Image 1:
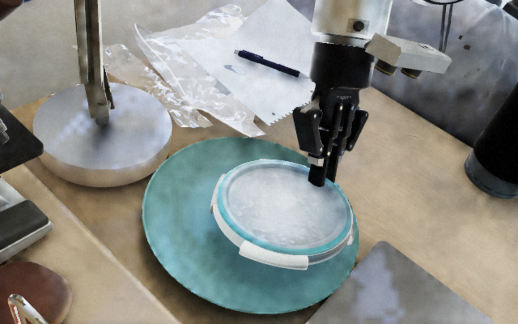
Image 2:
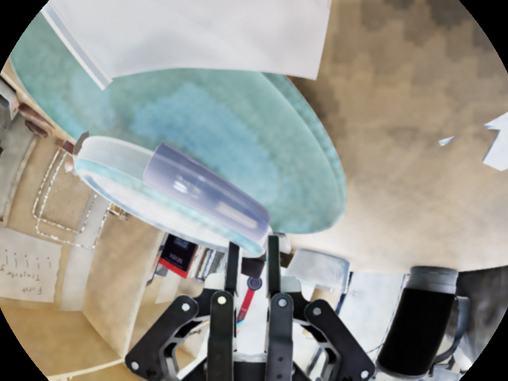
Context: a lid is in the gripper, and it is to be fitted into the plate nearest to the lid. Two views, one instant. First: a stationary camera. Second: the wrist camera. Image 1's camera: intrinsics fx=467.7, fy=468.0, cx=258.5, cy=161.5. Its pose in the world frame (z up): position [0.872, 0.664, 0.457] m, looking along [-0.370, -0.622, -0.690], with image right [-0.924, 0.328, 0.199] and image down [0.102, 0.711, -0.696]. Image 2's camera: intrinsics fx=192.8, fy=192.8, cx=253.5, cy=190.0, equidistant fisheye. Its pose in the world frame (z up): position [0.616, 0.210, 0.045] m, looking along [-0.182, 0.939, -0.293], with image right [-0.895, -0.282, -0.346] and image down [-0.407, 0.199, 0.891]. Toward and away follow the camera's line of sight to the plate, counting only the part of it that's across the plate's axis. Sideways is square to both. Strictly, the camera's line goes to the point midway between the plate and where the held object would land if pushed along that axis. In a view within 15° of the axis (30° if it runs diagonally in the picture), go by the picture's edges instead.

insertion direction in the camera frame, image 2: [0.35, -0.89, 0.29]
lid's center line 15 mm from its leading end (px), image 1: (283, 204)
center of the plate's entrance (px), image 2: (148, 167)
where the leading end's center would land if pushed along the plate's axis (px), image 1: (278, 220)
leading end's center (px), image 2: (171, 199)

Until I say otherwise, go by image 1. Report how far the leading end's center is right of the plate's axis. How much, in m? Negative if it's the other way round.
+0.0303

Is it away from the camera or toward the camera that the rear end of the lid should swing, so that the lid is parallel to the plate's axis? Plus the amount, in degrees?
7° toward

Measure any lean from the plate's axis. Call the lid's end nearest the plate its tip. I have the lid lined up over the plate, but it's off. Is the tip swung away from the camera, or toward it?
Toward the camera.
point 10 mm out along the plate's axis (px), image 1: (256, 206)
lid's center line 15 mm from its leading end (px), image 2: (164, 215)
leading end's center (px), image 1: (281, 213)
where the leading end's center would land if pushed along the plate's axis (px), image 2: (177, 185)
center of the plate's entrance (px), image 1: (255, 211)
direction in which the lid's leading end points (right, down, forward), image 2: [0.28, -0.86, 0.42]
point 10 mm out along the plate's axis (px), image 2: (142, 179)

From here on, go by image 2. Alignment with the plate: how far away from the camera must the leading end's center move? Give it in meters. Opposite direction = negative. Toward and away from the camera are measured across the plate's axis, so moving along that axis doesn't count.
-0.0103

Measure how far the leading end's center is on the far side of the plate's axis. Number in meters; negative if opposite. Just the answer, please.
+0.0103
